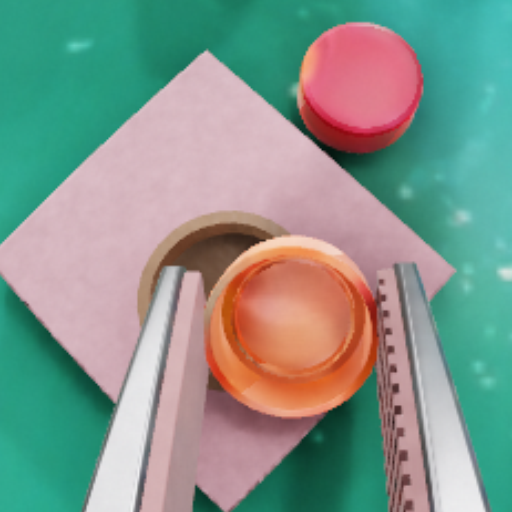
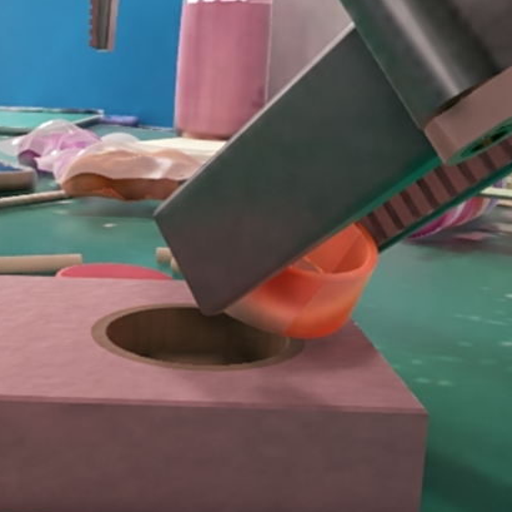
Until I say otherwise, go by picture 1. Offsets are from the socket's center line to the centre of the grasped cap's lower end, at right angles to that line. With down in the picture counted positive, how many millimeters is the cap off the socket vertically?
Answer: 4.2 mm
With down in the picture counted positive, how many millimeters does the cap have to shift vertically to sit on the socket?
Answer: -4.2 mm
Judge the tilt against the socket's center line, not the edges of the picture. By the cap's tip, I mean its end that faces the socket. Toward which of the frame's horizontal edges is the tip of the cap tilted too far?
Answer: Toward the top edge
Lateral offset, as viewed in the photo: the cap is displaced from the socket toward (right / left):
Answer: Right
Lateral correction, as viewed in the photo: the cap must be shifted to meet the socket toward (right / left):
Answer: Left
